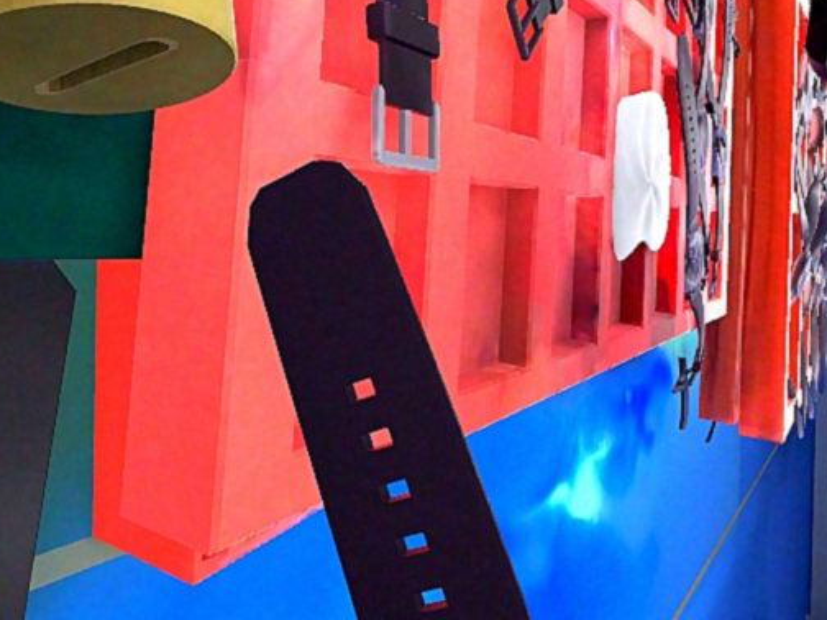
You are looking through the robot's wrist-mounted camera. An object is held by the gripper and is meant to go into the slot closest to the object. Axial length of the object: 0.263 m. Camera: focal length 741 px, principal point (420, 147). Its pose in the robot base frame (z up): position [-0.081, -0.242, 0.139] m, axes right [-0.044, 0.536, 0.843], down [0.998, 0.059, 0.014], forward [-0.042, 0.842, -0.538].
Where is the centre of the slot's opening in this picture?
(100, 67)
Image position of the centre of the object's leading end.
(290, 174)
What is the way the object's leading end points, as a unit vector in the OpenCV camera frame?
[-0.35, -0.91, 0.25]
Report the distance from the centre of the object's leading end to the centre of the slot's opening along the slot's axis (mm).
17.5 mm
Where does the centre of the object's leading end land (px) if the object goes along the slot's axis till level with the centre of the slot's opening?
(277, 58)
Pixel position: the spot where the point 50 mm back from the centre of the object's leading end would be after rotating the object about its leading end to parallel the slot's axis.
(335, 576)
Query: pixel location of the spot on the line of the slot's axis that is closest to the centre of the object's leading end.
(105, 191)
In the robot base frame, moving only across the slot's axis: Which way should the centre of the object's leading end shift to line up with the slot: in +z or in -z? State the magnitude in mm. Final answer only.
-z, 16.0 mm
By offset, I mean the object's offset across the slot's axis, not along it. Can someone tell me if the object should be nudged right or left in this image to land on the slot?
It should be nudged left.
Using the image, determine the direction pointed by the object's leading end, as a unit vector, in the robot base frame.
[-0.90, -0.03, -0.44]
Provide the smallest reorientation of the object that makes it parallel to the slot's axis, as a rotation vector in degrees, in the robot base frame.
[3, 9, -7]
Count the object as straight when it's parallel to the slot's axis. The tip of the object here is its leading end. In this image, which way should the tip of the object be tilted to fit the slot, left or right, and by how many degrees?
Right, 11 degrees
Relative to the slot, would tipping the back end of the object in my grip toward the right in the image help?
No
